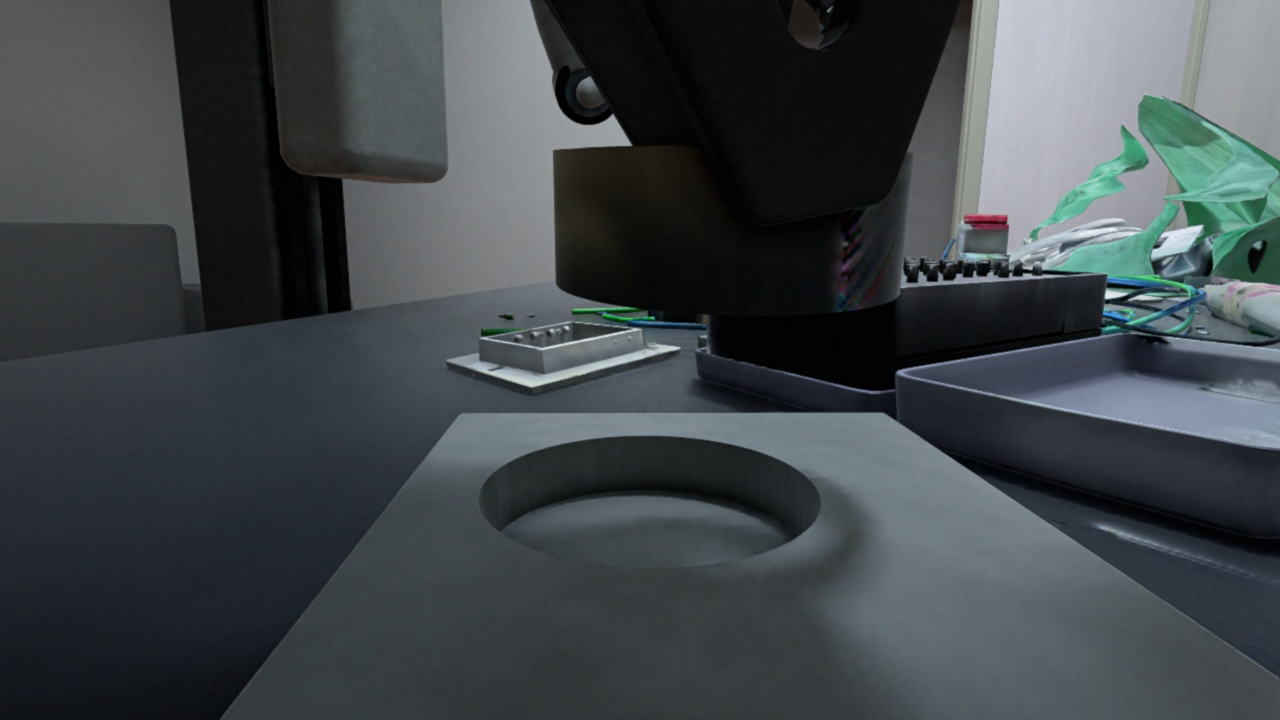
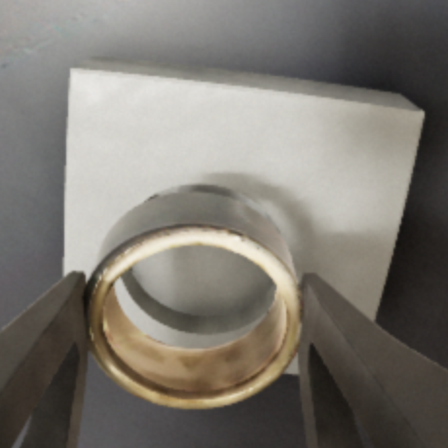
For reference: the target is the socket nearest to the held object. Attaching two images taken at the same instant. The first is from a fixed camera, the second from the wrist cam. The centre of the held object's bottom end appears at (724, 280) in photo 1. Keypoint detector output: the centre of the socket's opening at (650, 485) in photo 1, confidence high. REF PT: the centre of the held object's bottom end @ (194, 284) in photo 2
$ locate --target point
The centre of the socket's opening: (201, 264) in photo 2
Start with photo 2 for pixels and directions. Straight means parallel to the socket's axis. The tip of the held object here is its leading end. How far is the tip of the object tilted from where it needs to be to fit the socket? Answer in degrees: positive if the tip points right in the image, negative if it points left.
-5°

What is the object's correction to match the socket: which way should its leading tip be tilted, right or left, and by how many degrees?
Right, 5 degrees

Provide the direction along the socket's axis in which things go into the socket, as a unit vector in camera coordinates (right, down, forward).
[0.08, -0.32, 0.94]

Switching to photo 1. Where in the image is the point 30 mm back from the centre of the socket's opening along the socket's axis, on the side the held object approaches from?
(653, 271)

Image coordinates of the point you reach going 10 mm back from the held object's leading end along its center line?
(727, 204)

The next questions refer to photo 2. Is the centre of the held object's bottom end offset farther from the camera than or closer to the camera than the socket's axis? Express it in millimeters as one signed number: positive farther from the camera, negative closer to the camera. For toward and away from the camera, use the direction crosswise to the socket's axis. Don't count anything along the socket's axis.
-10

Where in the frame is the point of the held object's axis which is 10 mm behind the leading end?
(194, 308)

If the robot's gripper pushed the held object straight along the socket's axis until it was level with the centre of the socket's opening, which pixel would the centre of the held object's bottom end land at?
(202, 232)

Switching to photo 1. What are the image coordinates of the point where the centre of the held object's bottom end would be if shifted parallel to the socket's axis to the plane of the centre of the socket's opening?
(717, 483)
